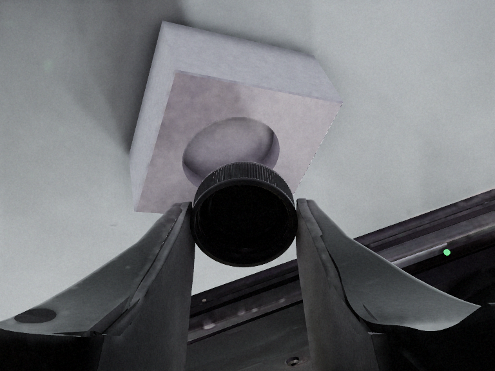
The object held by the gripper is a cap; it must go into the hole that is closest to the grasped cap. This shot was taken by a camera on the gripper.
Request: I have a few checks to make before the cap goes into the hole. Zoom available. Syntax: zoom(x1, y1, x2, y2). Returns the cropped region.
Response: zoom(170, 60, 360, 250)
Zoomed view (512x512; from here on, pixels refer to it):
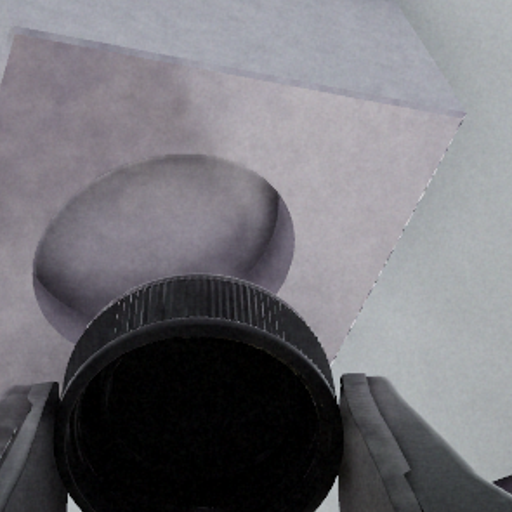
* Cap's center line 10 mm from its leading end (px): (198, 434)
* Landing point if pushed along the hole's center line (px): (164, 274)
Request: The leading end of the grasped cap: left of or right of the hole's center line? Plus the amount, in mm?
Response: 0.5 mm left
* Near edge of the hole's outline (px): (133, 162)
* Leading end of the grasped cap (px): (198, 382)
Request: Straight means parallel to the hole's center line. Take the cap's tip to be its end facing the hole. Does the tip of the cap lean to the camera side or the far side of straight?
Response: It leans to the far side, by 15°.
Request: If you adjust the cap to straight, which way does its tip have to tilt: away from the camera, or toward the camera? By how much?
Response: Toward the camera, 15 degrees
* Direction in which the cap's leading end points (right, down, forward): [-0.01, -0.52, 0.85]
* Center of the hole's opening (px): (165, 264)
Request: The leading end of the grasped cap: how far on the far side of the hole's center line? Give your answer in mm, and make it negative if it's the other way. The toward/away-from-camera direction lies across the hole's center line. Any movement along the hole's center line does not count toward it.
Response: 1.5
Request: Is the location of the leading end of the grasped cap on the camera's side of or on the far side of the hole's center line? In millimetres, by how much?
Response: 1.5 mm to the far side
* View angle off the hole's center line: 42 deg
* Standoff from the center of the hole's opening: 18.7 mm
